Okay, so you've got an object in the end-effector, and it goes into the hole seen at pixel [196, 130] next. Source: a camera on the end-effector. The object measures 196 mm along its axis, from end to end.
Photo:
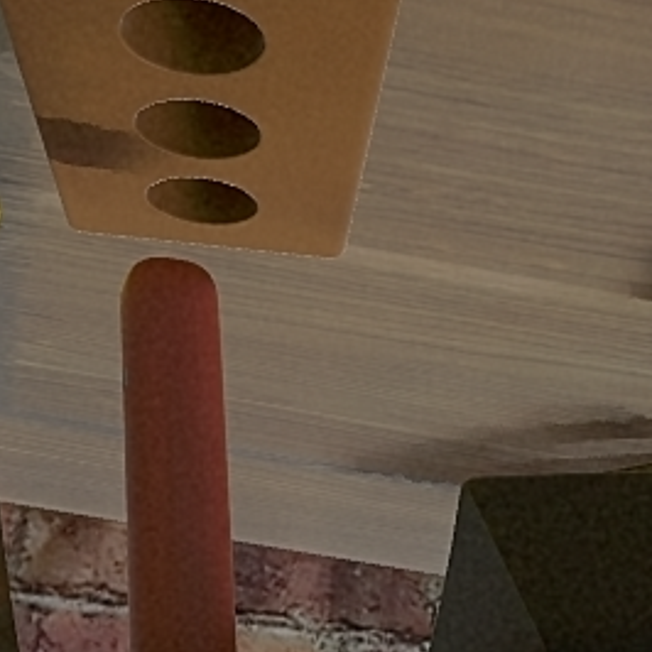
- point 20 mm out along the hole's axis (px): (181, 250)
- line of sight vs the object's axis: 65°
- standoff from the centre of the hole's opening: 18.8 mm
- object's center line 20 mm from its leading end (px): (162, 392)
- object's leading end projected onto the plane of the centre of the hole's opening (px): (182, 157)
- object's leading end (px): (167, 265)
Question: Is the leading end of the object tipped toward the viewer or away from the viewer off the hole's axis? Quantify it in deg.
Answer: 5° away
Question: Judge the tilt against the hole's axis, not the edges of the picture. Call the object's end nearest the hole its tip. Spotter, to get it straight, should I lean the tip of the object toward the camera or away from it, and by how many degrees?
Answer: Toward the camera, 5°
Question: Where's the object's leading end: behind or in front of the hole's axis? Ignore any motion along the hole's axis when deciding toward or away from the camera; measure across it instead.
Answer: behind
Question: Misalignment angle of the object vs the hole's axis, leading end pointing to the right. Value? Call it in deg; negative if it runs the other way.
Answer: -5
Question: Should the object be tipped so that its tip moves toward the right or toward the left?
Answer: Its tip should move toward the right.
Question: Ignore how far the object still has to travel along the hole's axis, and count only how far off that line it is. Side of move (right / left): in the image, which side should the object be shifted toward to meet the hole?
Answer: Right
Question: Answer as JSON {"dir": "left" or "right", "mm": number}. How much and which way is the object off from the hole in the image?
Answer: {"dir": "left", "mm": 1.8}
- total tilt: 7°
